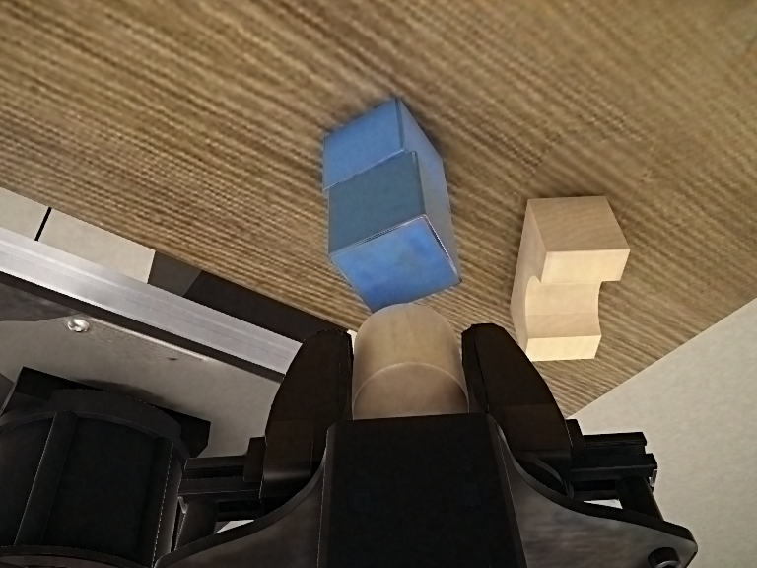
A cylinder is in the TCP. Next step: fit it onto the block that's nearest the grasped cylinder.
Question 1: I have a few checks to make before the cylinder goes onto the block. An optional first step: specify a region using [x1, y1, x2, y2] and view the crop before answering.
[210, 160, 560, 510]
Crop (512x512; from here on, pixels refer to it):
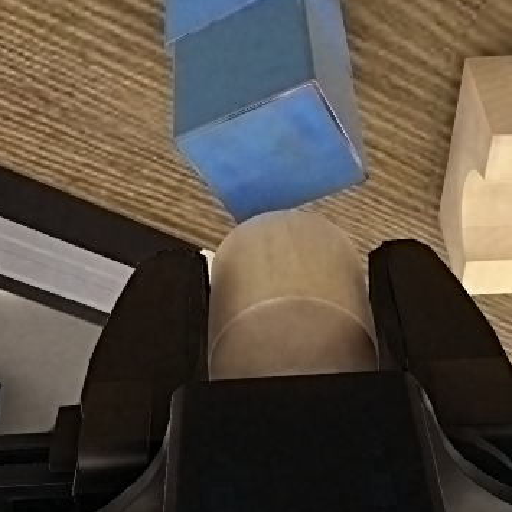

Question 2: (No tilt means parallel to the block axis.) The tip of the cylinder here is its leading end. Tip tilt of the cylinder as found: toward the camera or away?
As found, the tip is tilted 20° away from the camera.

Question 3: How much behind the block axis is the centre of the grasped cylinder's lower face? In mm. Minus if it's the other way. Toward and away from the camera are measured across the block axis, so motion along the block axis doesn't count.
16

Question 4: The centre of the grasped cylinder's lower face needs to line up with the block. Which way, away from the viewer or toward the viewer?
Toward
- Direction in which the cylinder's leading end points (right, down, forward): [-0.01, -0.45, 0.89]
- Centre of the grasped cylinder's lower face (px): [286, 275]
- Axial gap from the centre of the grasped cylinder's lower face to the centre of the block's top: 15 mm
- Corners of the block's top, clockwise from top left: [168, 140], [314, 80], [375, 179], [240, 229]
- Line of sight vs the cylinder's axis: 32°
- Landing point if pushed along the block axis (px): [280, 216]

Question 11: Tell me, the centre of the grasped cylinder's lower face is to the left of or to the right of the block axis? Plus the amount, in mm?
0 mm

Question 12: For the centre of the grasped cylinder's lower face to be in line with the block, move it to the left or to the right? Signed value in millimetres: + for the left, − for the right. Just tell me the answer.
0

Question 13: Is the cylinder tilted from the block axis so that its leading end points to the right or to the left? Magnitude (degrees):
0°

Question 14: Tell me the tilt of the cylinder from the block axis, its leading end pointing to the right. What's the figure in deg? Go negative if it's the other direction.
0
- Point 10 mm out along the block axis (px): [278, 198]
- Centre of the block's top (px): [275, 160]
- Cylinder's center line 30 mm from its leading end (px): [293, 371]
